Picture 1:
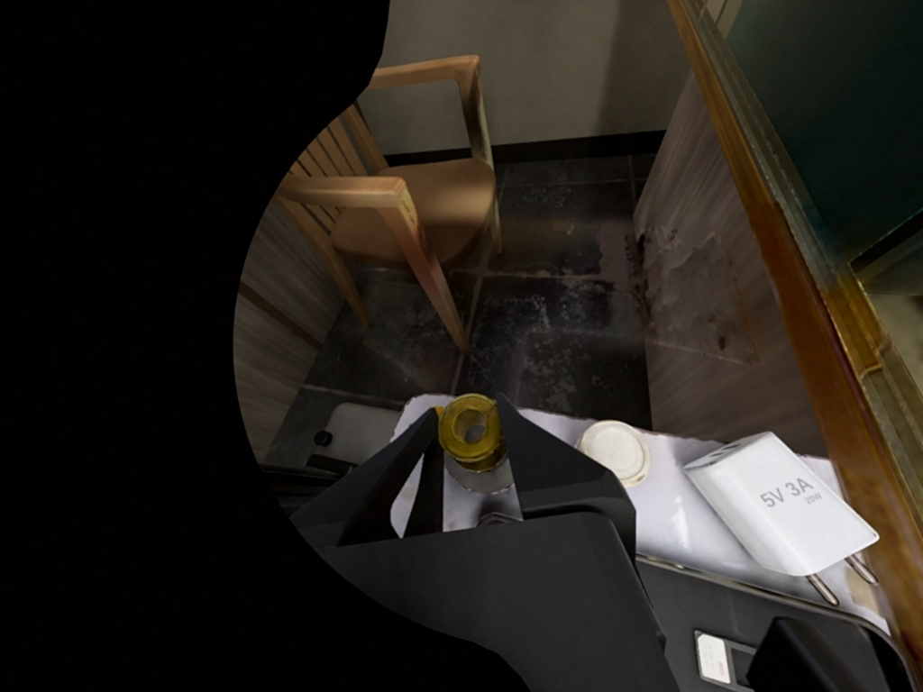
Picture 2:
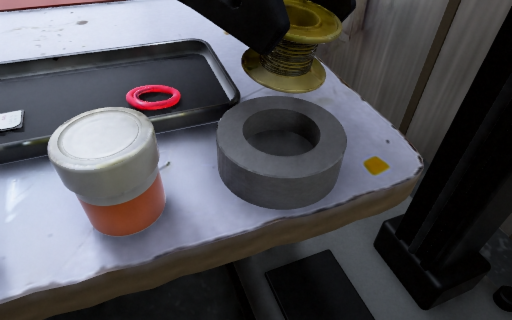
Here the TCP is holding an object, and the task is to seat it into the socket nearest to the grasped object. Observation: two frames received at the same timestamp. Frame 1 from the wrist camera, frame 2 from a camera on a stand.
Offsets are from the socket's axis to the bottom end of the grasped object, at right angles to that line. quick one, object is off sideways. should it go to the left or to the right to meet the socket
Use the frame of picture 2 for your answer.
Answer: to the right

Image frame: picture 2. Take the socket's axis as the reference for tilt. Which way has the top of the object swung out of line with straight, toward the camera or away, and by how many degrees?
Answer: Toward the camera, 3°

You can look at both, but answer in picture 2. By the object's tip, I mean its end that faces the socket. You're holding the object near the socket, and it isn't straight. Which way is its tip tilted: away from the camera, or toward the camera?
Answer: away

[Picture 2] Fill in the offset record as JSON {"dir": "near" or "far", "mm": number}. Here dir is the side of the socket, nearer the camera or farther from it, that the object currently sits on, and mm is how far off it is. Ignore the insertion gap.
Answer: {"dir": "far", "mm": 2.3}

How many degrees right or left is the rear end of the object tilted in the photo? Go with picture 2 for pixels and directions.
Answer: 8° right.

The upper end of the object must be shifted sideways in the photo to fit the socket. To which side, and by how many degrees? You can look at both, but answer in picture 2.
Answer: Left, 8°
